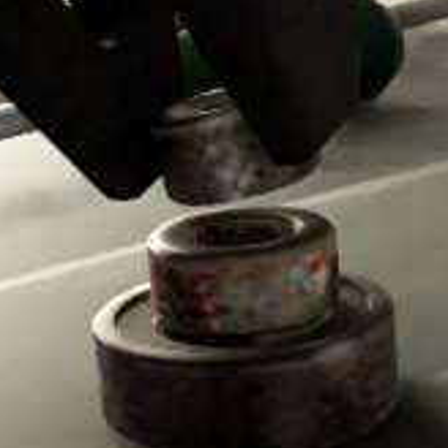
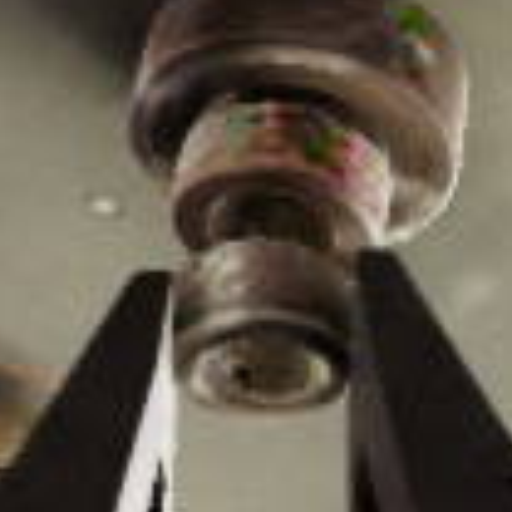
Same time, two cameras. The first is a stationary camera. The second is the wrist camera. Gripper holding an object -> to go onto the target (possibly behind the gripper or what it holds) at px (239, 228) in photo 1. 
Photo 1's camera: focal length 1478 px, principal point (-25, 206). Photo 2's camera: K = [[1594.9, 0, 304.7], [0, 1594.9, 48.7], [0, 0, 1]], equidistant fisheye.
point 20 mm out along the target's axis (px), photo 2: (228, 438)
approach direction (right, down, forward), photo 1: [0.13, 0.96, 0.24]
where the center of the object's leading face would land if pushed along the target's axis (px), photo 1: (248, 223)
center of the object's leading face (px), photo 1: (245, 183)
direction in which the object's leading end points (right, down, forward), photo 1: [0.28, 0.95, 0.17]
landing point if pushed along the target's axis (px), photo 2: (271, 250)
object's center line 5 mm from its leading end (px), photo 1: (233, 136)
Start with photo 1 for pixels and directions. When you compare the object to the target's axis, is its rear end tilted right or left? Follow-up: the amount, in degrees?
9 degrees left
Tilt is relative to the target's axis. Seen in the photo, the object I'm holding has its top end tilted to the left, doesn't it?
Yes
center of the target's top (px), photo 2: (272, 237)
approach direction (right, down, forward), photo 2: [0.16, -0.73, 0.66]
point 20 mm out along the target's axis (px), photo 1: (222, 33)
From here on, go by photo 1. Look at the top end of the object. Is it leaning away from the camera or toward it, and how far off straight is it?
Away from the camera, 2 degrees
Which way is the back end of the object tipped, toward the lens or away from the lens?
Away from the lens
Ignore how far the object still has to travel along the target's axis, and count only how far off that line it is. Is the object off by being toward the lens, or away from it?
Away from the lens, 2 mm.
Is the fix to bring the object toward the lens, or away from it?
Toward the lens, 2 mm.
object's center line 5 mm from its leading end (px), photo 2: (261, 337)
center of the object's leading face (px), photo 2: (262, 289)
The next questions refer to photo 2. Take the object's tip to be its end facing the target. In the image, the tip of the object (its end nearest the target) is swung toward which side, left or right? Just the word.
left
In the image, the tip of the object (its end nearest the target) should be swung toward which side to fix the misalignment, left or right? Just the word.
right
